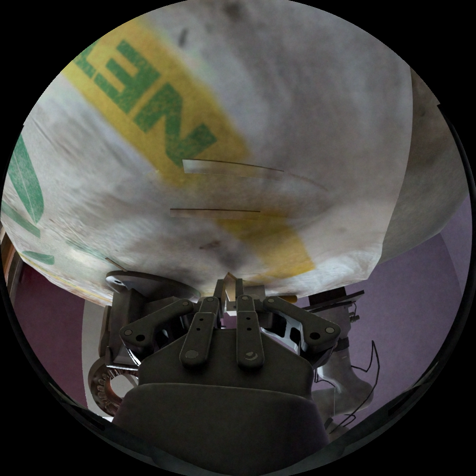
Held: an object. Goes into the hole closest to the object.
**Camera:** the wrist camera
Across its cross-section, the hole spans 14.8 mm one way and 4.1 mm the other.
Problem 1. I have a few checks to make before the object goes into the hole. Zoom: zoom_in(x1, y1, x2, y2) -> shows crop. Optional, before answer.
zoom_in(200, 240, 300, 340)
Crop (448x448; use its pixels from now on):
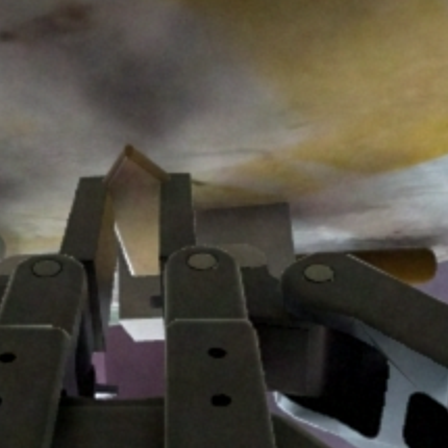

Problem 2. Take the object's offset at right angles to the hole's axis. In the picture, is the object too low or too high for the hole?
It's too high in the picture.

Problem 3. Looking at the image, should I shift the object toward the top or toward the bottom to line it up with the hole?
Shift it toward the bottom of the image.

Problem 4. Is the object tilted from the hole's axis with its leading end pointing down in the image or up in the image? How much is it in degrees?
5° down

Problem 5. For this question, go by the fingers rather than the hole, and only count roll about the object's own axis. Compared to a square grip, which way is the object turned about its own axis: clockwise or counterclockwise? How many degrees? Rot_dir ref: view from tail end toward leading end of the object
0°

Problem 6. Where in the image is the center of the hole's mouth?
(173, 300)

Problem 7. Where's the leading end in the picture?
(155, 270)

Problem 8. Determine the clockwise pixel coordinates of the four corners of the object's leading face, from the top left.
(131, 266), (179, 263), (179, 274), (132, 276)

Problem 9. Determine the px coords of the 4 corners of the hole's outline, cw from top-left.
(149, 295), (197, 292), (198, 305), (149, 308)

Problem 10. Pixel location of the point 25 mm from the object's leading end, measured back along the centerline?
(148, 239)

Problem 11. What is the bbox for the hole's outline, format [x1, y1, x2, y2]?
[149, 292, 198, 308]

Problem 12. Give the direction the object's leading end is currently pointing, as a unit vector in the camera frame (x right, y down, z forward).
[0.06, 0.64, 0.77]

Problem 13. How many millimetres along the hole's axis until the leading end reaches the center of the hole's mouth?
Unclear when looking along the axis: probably 7 to 32 mm. A side view would settle it.

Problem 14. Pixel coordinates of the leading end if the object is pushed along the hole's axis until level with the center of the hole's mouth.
(161, 286)

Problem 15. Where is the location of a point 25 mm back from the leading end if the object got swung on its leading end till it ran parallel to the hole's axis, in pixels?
(147, 247)

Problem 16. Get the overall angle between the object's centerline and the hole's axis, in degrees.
5
